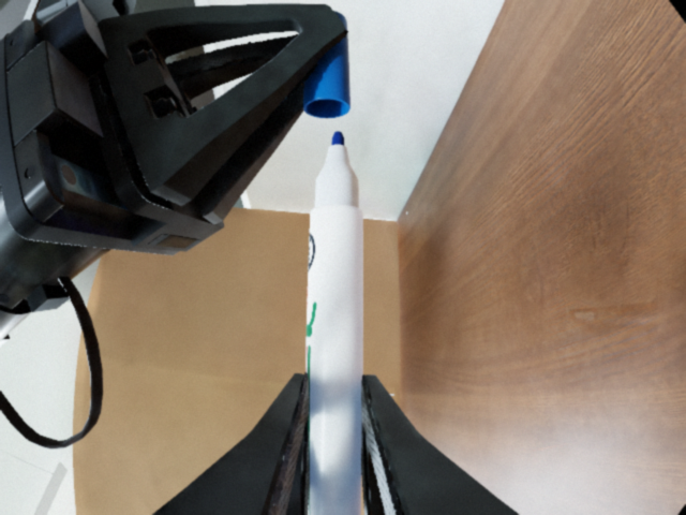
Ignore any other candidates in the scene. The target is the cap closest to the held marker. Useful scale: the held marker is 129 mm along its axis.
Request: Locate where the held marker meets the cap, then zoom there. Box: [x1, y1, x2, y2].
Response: [280, 70, 420, 210]
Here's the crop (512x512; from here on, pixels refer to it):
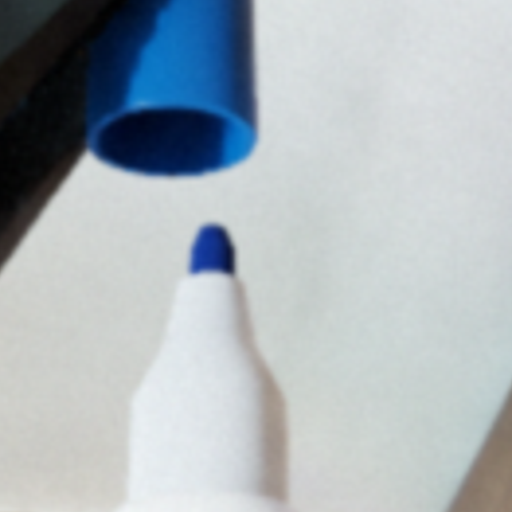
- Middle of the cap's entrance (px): (171, 142)
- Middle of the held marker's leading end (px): (213, 224)
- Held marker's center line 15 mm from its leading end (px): (209, 377)
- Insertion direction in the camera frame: [-0.01, -1.00, 0.04]
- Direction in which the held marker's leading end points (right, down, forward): [0.01, -0.98, 0.18]
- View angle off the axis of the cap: 63°
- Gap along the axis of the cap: 8.1 mm
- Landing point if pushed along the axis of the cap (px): (212, 143)
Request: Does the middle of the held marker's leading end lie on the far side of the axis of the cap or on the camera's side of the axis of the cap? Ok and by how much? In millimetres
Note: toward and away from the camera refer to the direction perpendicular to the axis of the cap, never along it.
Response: 0.3 mm to the far side
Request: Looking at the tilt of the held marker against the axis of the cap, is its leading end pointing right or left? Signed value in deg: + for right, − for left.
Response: +1
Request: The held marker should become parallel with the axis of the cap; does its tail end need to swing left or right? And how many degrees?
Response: 1° right
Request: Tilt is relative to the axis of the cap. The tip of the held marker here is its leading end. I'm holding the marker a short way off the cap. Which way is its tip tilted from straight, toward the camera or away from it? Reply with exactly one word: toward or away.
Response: away
